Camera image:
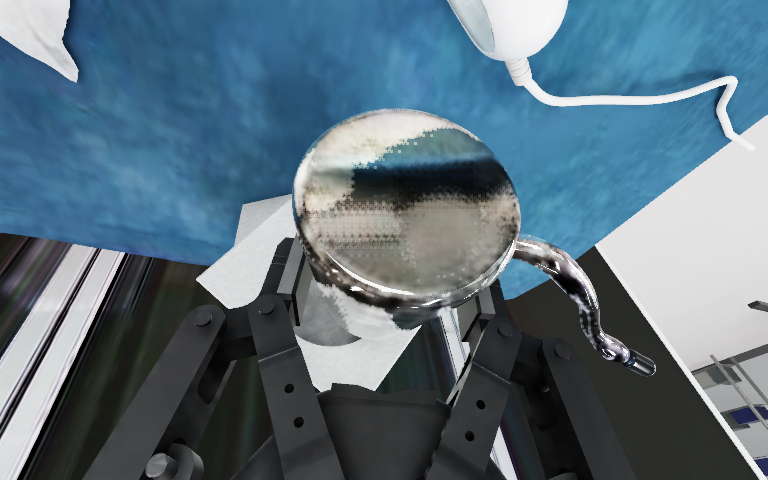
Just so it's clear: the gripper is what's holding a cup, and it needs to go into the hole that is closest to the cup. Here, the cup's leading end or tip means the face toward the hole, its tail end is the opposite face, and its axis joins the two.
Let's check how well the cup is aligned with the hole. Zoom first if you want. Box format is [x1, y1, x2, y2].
[200, 80, 540, 420]
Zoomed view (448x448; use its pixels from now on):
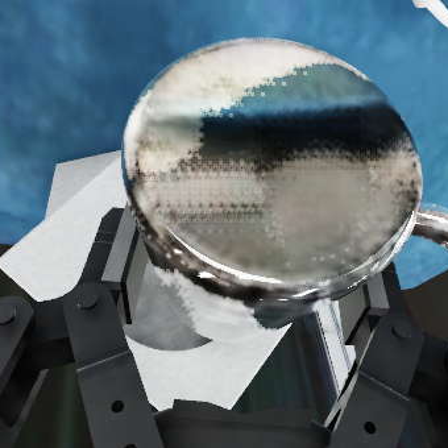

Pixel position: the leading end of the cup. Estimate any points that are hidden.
[233, 269]

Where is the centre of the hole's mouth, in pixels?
[177, 270]

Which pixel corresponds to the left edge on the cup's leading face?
[162, 257]

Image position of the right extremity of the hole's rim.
[253, 283]

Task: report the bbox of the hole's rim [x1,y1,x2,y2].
[97, 201, 252, 350]

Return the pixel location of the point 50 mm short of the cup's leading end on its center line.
[251, 216]

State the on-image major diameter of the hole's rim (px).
156 px

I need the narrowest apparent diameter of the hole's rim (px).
149 px

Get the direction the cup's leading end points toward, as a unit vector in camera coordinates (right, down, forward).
[-0.13, 0.44, 0.89]

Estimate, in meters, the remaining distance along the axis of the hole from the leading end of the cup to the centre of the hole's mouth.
0.0173 m

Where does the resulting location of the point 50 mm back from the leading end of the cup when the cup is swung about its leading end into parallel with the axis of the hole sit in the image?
[252, 216]

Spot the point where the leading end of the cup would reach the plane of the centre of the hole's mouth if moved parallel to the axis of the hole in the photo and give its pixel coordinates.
[229, 281]

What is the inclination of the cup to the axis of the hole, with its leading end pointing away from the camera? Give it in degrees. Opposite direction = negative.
0

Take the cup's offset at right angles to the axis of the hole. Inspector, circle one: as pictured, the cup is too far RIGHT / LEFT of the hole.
Right

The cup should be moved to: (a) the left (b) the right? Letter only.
a

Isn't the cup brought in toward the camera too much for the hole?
Yes

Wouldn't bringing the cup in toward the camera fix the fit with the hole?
No
